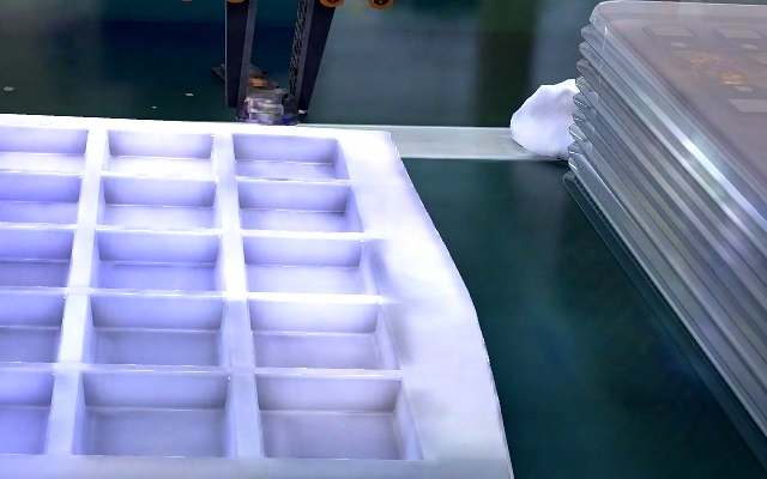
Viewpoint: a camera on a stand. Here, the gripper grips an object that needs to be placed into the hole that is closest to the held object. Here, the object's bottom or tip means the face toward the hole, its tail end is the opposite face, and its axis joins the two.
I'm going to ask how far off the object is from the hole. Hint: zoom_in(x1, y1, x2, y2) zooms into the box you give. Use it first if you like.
zoom_in(110, 0, 420, 310)
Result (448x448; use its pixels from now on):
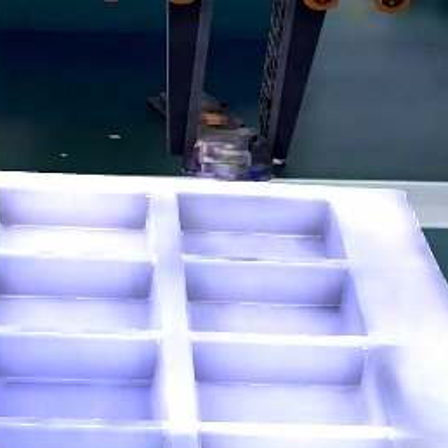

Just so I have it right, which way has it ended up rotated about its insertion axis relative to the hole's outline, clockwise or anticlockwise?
Clockwise

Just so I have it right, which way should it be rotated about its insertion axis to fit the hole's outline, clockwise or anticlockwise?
Anticlockwise

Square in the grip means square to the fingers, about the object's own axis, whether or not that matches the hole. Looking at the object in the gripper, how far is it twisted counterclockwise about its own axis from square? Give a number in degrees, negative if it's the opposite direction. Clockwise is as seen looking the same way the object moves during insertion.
-5

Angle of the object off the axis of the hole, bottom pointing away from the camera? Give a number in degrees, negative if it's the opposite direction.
1

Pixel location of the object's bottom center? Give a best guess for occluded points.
(228, 157)

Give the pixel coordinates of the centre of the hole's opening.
(258, 224)

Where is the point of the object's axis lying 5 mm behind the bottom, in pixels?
(229, 141)

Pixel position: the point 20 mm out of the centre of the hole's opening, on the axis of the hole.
(262, 159)

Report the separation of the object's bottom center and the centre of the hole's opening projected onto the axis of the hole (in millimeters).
18.6 mm

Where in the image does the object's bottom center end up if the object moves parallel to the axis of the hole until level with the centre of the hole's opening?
(225, 217)

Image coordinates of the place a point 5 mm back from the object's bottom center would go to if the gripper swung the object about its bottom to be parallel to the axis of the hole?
(229, 140)

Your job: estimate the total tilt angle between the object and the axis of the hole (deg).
2°
